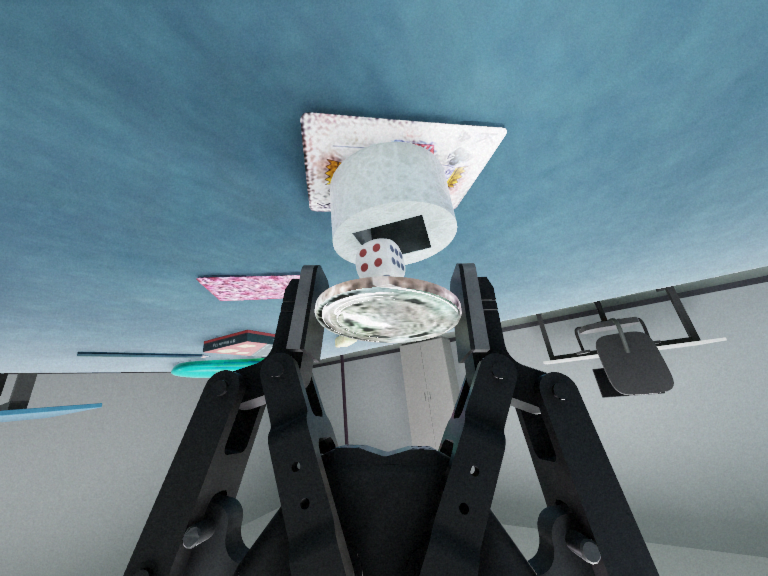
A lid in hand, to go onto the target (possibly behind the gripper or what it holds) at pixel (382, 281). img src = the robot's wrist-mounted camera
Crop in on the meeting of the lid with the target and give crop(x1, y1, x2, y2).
crop(260, 170, 510, 420)
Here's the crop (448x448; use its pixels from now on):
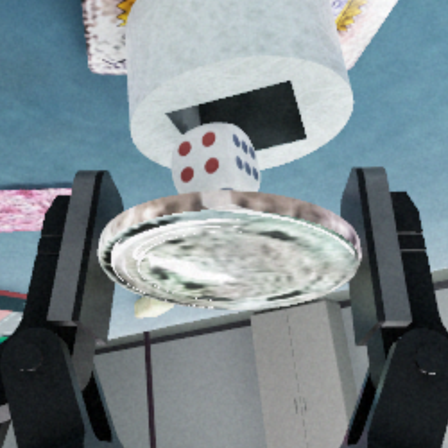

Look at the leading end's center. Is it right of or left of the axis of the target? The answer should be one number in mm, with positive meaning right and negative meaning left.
0.5

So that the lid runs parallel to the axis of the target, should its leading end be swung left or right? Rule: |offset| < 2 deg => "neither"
left

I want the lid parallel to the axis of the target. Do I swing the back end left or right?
right

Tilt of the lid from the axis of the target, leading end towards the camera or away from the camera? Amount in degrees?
away, 9 deg

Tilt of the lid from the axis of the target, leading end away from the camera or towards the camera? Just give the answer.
away

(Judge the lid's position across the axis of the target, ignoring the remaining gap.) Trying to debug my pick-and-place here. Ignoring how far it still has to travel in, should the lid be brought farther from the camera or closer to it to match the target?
Farther
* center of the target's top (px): (220, 199)
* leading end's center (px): (229, 256)
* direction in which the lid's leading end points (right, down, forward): [0.02, -0.88, 0.48]
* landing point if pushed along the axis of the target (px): (221, 195)
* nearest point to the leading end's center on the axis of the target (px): (227, 259)
